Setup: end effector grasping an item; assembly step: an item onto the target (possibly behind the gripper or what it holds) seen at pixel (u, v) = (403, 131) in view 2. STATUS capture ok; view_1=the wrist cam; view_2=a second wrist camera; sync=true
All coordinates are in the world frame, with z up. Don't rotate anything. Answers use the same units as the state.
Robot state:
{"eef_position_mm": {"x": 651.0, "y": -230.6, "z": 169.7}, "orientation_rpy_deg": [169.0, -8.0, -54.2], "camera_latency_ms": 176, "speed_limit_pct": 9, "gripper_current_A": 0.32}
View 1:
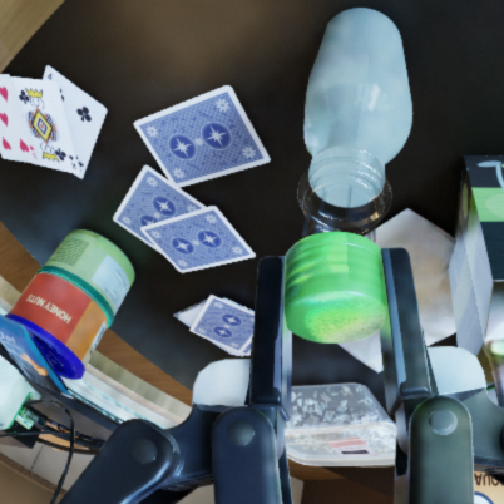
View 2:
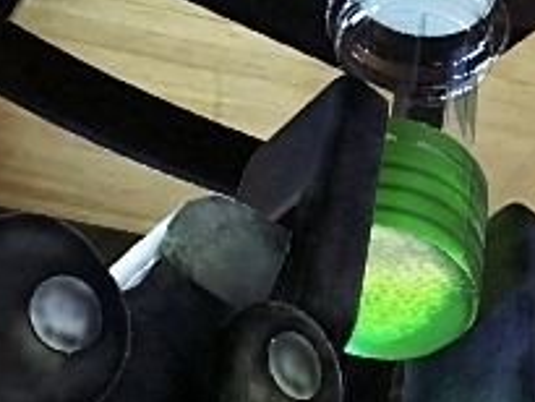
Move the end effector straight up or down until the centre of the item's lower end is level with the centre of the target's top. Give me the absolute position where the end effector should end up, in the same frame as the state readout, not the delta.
{"x": 651.0, "y": -230.6, "z": 161.4}

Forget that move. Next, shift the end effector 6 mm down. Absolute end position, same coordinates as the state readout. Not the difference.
{"x": 651.0, "y": -230.6, "z": 163.7}
